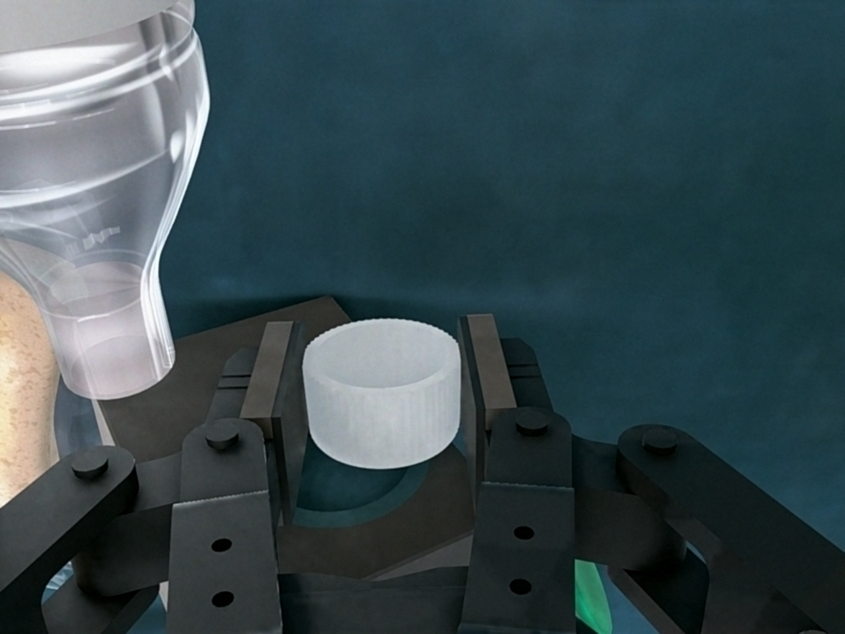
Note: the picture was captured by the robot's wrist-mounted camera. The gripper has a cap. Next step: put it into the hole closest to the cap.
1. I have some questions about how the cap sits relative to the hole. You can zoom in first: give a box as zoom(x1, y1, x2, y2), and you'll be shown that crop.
zoom(130, 134, 630, 634)
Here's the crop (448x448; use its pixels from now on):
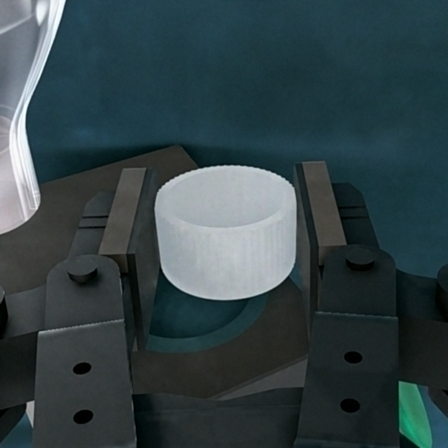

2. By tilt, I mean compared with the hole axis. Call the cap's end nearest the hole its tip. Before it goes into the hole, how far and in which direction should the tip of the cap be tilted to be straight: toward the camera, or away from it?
9.9° away from the camera

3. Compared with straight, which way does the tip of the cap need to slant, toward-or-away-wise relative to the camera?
Away from the camera

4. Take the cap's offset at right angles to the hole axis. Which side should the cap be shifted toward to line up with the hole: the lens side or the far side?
the far side

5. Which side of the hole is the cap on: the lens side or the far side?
the lens side

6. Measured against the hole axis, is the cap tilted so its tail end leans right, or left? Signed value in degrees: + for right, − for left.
-1.6

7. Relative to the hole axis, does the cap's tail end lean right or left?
Left

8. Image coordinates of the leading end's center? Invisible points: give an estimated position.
[228, 263]

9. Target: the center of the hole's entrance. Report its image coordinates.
[181, 284]

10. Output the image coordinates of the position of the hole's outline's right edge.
[252, 281]

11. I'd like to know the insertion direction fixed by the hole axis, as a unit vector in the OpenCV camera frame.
[-0.03, 0.81, 0.59]

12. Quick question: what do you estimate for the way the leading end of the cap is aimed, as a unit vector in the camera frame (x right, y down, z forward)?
[0.02, 0.90, 0.44]

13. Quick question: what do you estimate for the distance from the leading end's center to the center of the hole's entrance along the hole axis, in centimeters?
0.93

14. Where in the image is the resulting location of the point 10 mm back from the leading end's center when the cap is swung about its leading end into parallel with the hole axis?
[228, 230]

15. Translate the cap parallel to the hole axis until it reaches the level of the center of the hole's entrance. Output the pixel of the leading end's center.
[228, 292]
